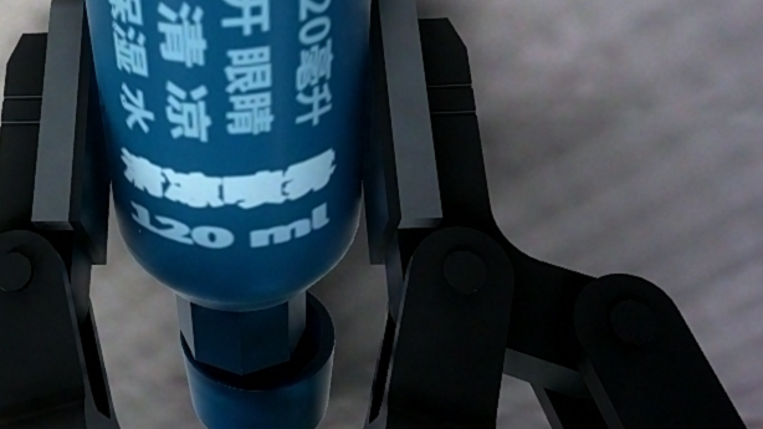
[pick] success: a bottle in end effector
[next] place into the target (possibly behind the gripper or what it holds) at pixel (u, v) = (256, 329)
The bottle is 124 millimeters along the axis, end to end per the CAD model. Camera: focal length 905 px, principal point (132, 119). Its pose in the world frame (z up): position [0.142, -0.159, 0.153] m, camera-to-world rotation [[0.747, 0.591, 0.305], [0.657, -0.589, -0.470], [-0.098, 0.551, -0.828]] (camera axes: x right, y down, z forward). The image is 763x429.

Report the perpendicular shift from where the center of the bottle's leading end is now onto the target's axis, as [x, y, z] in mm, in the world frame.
[1.7, 1.9, -2.3]

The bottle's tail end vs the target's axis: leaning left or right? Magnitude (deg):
0 degrees

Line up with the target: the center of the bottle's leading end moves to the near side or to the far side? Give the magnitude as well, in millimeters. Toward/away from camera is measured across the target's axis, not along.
Far side, 2.2 mm

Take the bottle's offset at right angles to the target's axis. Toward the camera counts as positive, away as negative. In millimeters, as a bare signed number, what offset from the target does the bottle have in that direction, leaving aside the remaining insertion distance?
2.2

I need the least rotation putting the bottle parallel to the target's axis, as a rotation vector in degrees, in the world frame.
[0, 0, 0]

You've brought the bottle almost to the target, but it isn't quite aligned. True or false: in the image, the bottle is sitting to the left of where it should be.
True

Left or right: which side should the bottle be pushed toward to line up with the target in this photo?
right

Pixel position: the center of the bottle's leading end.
(241, 326)

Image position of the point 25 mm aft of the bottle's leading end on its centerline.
(236, 218)

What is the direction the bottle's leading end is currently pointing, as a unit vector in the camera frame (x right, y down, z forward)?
[0.10, 0.83, 0.54]

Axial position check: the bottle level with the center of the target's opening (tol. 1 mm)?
No

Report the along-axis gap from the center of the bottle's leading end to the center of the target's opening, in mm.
3.0 mm

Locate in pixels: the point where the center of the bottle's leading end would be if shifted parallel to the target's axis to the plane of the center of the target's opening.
(242, 338)

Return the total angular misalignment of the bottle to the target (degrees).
0 degrees
